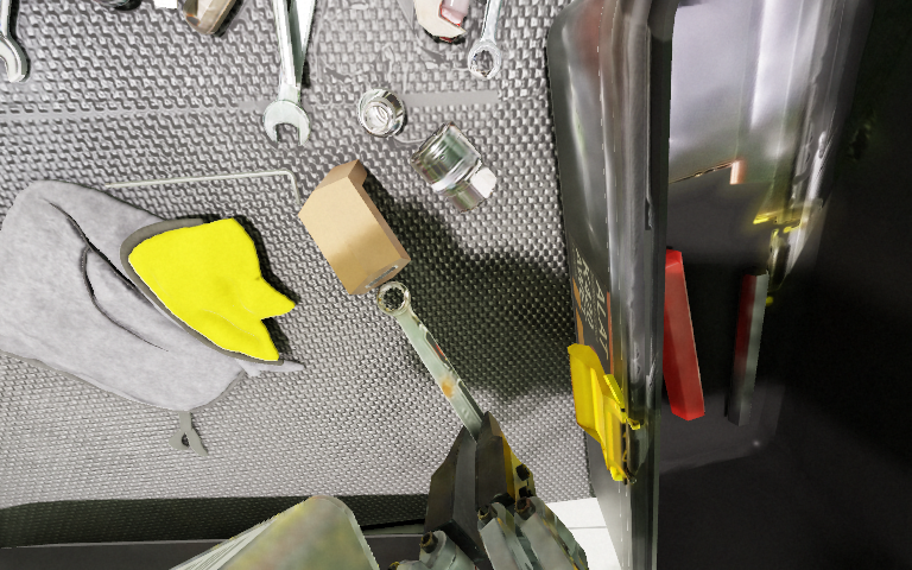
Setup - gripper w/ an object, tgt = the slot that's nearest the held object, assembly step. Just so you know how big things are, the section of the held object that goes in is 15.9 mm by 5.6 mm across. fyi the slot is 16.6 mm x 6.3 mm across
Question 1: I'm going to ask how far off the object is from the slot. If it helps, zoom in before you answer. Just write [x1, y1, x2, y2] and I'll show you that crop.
[340, 250, 480, 390]
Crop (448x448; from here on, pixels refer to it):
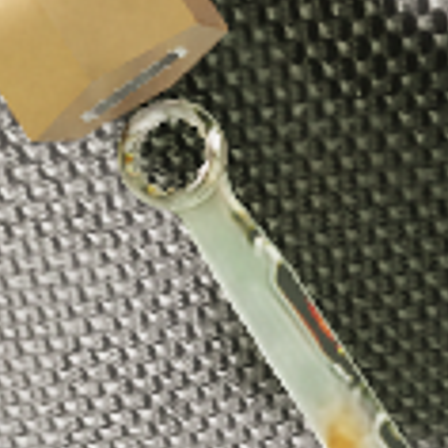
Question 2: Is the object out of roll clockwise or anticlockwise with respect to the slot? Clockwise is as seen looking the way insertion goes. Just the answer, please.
Clockwise
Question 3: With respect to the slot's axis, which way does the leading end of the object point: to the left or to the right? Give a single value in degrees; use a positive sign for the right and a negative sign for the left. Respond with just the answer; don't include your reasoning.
1
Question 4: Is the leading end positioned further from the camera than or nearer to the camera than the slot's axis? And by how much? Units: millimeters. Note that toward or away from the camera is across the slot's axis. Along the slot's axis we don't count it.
Unclear from this view: probably between 0.0 mm and 11.0 mm further. I'd look again from closer, or from another side.
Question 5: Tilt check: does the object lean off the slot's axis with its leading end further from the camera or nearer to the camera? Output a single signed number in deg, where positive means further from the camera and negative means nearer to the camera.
2
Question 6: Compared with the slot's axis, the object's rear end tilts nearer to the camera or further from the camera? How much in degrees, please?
Nearer, 2°
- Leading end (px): [144, 109]
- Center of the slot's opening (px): [134, 84]
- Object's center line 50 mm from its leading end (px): [326, 402]
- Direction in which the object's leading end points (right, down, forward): [-0.54, -0.83, 0.12]
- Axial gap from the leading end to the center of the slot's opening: 3.4 mm
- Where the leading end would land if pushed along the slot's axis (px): [131, 90]
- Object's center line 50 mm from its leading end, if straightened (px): [332, 397]
